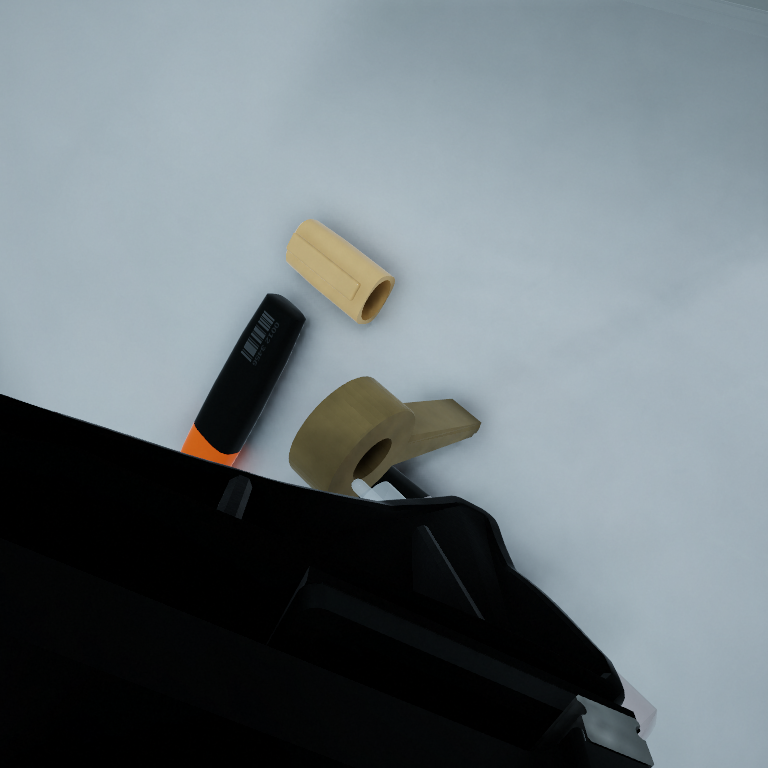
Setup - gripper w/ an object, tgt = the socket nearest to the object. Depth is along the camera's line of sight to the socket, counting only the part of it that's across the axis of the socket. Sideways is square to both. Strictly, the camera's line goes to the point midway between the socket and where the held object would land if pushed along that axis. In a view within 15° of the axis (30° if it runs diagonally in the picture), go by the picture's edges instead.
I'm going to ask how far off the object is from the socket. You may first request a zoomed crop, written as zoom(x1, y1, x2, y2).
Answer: zoom(290, 410, 420, 540)
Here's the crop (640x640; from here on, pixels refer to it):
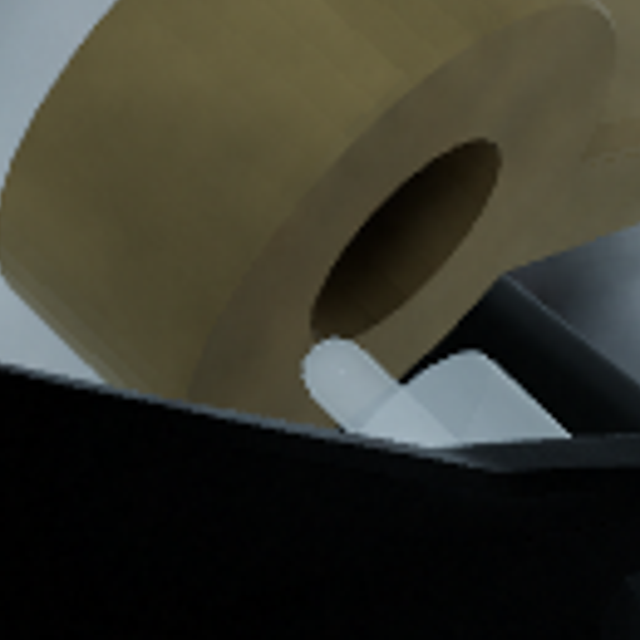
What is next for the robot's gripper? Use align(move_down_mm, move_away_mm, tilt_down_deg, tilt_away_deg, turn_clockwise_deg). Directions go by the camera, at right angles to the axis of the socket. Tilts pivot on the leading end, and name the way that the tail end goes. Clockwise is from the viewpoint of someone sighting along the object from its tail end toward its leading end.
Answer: align(-7.9, 0.3, -1, 4, 0)
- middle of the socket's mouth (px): [407, 242]
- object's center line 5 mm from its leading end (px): [374, 408]
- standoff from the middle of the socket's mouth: 0.4 mm
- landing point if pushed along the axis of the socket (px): [309, 345]
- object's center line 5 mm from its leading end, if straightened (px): [376, 409]
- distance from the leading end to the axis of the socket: 7.9 mm
